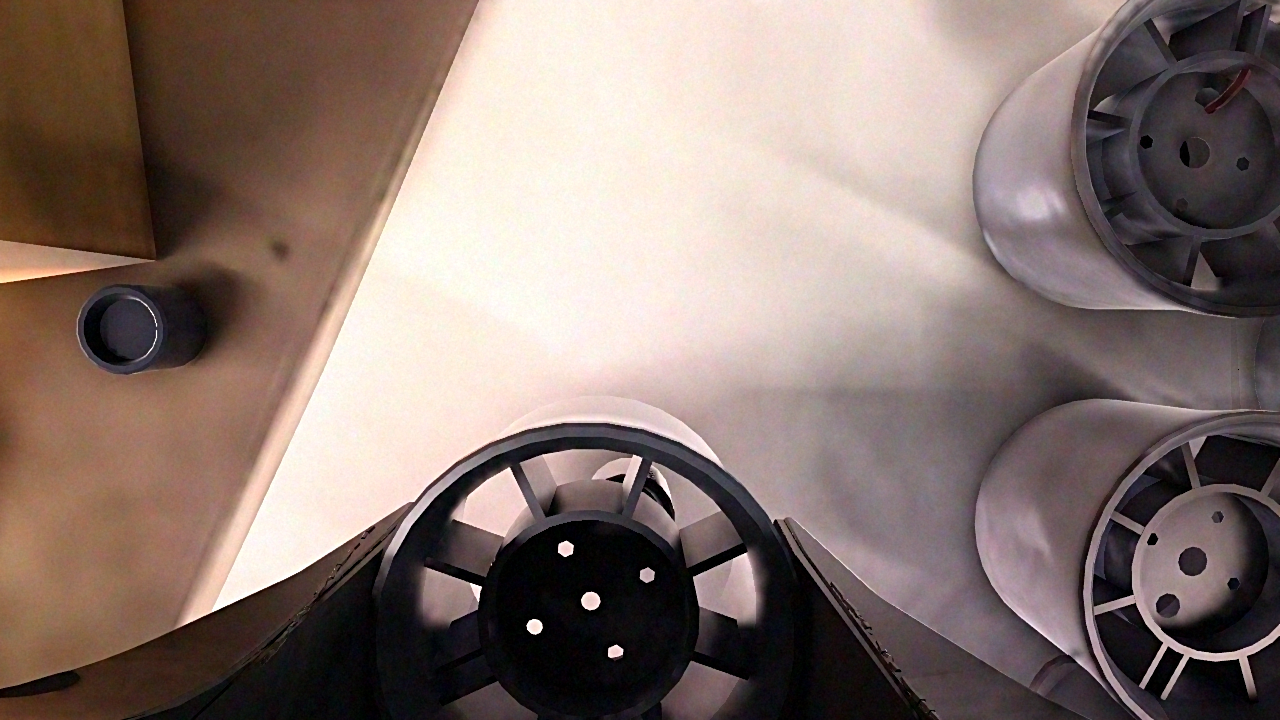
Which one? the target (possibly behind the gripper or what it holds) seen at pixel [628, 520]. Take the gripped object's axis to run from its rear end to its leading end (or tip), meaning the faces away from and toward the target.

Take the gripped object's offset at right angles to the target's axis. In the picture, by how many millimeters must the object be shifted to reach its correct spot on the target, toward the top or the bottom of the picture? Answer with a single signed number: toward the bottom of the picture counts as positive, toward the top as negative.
-1 mm

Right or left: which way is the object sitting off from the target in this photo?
left

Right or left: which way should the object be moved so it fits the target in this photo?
right
